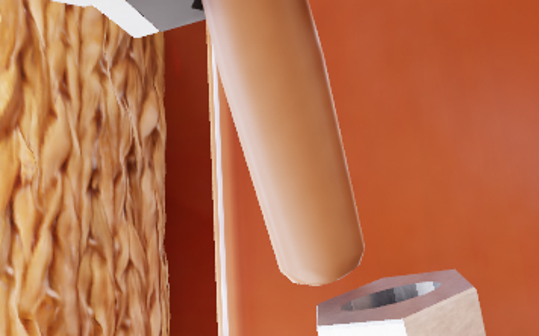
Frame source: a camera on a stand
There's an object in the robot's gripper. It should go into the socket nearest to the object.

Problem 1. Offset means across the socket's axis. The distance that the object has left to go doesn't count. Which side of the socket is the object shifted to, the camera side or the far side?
The far side, 8.6 mm.

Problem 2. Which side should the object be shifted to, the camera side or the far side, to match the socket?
The camera side, 8.6 mm.

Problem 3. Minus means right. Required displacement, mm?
-10.7 mm

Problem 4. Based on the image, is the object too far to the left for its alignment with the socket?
Yes
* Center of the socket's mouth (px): (391,295)
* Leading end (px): (327,277)
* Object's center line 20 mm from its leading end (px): (301,175)
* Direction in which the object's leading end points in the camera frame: [0.23, 0.94, 0.26]

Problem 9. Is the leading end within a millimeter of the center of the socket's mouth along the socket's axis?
No
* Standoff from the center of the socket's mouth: 4.3 mm
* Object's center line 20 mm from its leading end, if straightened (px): (300,175)
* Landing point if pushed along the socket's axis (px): (333,298)
